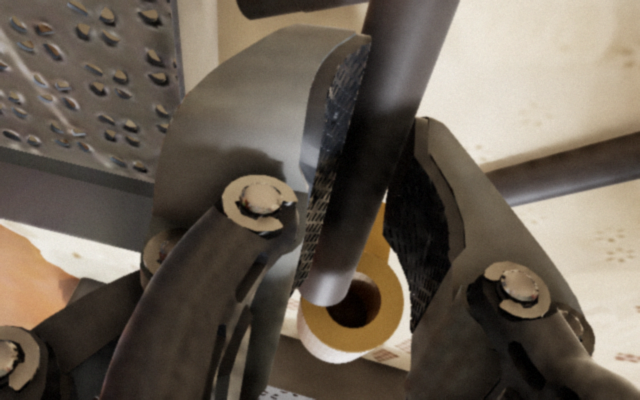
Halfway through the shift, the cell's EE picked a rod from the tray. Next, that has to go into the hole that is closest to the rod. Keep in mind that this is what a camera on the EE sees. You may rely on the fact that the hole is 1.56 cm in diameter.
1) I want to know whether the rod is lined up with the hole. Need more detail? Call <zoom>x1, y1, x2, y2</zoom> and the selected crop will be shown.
<zoom>210, 180, 420, 390</zoom>
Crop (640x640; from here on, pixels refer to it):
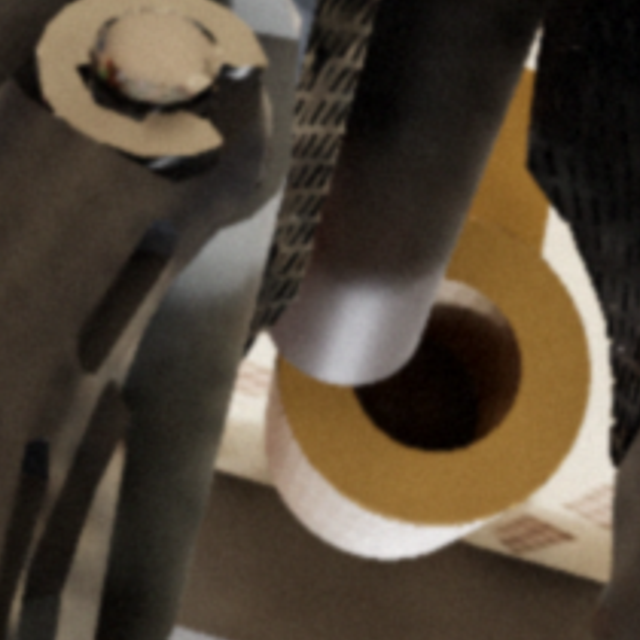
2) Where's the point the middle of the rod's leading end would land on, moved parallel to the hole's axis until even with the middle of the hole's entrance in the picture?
[335, 334]
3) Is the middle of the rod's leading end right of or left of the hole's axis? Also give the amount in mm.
Left, 9 mm
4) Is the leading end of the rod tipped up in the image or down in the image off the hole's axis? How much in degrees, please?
Down, 22 deg
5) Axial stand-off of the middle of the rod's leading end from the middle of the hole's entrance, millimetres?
Hard to tell from nearly end-on: probably 5 to 23 mm. A look from the side would help.
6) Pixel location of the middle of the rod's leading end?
[341, 318]
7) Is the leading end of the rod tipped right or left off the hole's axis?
Left
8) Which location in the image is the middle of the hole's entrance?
[435, 364]
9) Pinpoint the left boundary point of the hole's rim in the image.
[348, 363]
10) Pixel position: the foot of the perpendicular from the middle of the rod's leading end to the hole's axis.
[446, 349]
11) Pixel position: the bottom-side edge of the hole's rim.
[437, 452]
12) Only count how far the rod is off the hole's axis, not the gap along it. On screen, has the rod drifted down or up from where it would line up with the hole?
Up
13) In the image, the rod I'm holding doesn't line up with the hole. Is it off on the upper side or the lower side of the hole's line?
upper
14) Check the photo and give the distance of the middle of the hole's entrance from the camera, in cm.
16.9 cm
